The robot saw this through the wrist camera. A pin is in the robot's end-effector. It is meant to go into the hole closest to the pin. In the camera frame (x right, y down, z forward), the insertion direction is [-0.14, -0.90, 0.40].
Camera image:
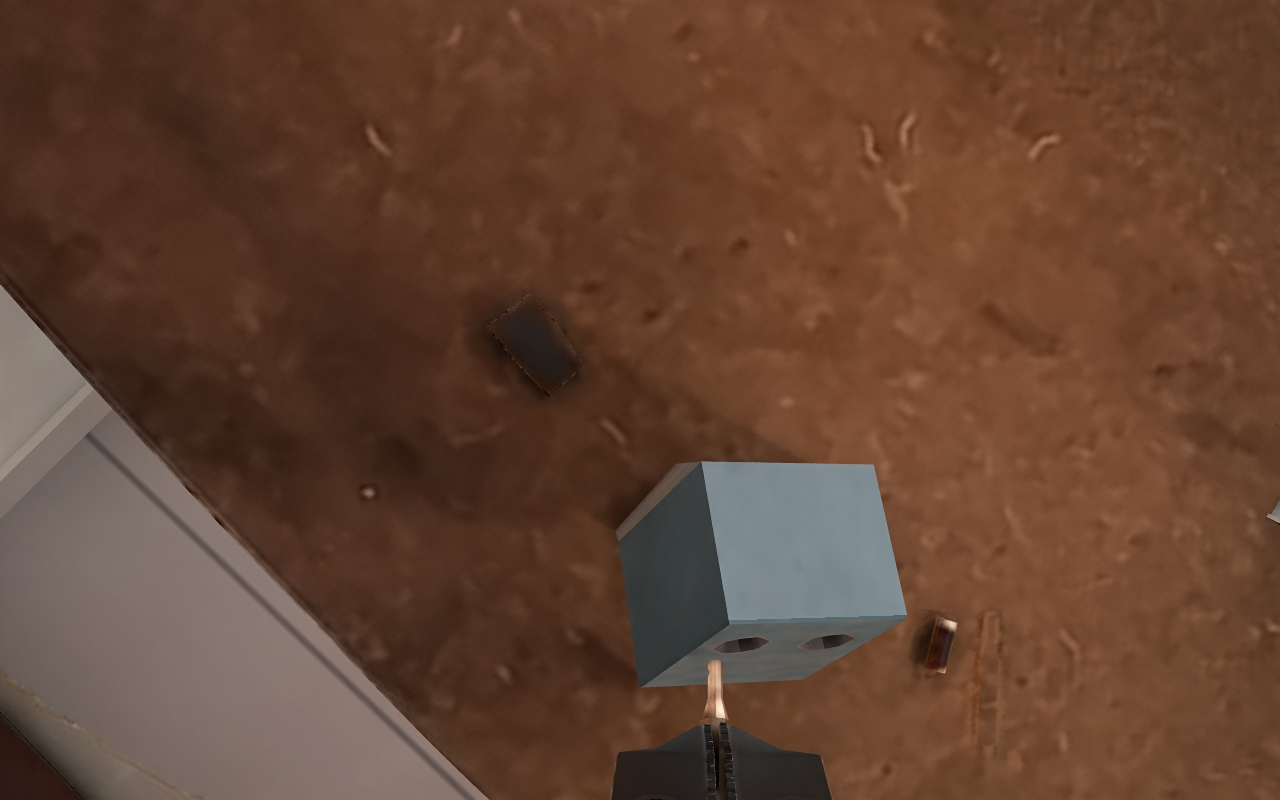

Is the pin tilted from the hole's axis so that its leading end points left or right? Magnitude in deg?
Right, 9 degrees

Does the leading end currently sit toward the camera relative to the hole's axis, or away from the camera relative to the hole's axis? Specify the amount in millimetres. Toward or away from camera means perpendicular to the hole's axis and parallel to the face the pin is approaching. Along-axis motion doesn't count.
Toward, 3.0 mm

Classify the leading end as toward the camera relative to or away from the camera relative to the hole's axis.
Toward

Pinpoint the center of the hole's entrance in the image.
(741, 645)

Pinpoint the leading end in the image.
(715, 661)

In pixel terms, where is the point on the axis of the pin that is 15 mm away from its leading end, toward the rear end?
(714, 755)

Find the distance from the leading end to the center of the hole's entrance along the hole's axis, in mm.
2.7 mm

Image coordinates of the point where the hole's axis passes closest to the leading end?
(744, 661)

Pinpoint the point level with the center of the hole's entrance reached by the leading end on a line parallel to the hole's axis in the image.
(712, 645)

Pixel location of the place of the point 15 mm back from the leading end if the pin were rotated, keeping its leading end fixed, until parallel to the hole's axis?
(730, 754)

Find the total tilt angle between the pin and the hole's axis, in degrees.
10 degrees
